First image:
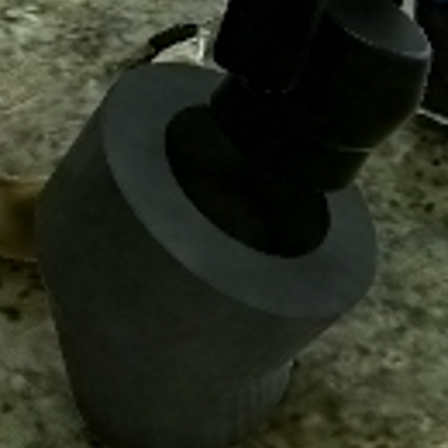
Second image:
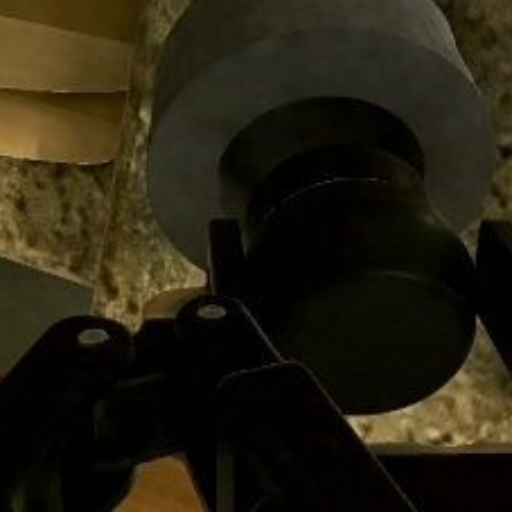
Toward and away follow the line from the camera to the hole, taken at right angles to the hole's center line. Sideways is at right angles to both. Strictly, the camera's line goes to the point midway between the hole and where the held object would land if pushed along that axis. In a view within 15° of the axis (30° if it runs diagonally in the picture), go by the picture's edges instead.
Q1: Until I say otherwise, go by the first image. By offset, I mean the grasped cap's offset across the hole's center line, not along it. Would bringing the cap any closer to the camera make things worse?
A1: No
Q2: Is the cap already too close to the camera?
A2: No
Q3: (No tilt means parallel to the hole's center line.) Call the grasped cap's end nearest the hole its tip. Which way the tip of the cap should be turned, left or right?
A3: It should be turned to the left.
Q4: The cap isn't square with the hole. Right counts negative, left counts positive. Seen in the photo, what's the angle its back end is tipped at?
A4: 6°
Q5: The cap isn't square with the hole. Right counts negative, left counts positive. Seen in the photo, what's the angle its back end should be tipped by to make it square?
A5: -6°
